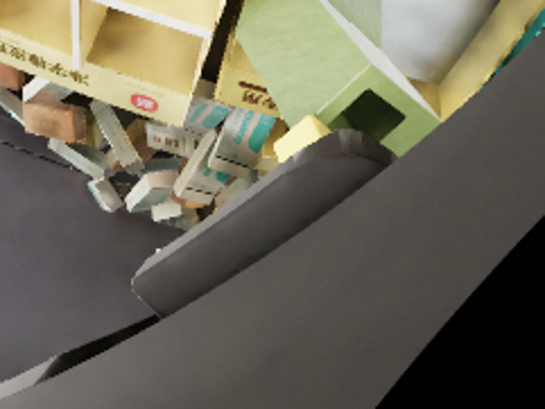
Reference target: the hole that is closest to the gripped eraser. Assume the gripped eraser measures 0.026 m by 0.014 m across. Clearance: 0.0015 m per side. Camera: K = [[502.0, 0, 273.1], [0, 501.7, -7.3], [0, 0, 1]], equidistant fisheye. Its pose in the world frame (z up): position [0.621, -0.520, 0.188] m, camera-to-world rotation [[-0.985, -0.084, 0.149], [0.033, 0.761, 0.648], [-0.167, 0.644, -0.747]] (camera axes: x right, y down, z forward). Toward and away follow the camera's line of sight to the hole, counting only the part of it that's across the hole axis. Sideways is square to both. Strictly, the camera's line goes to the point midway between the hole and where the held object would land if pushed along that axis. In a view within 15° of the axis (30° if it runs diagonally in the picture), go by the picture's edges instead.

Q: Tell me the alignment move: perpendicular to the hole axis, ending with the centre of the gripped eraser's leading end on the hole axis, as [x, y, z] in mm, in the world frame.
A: [-15.9, 1.6, -10.2]
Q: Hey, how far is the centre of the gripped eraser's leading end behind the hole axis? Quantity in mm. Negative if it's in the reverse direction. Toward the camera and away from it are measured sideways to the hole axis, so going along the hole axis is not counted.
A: -8.5
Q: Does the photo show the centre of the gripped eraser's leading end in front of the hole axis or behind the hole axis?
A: In front
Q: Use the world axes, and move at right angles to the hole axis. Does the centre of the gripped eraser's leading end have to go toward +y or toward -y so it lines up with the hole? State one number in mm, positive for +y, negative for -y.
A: 1.6
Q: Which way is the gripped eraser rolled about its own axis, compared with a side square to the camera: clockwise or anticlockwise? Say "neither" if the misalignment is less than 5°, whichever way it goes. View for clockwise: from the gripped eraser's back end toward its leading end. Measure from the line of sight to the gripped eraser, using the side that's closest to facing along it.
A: Anticlockwise
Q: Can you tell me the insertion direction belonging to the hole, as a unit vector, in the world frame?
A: [0.54, 0.07, -0.84]
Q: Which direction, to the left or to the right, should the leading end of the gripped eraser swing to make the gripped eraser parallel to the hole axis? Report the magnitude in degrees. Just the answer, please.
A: Left, 2°
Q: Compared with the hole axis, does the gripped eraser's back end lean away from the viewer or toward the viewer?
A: Toward
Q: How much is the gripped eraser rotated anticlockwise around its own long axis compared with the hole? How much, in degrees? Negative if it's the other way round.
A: -3
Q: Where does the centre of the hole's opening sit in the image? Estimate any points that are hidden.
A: (368, 122)
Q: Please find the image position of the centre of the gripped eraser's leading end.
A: (317, 150)
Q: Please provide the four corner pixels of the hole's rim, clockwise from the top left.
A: (324, 127), (368, 87), (407, 117), (369, 151)
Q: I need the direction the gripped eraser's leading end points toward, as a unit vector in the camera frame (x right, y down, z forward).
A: [-0.25, -0.37, 0.89]
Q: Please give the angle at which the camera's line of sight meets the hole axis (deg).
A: 60°
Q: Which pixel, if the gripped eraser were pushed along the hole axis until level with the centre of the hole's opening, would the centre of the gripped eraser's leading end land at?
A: (313, 142)
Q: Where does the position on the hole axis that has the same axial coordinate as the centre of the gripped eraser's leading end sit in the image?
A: (374, 129)
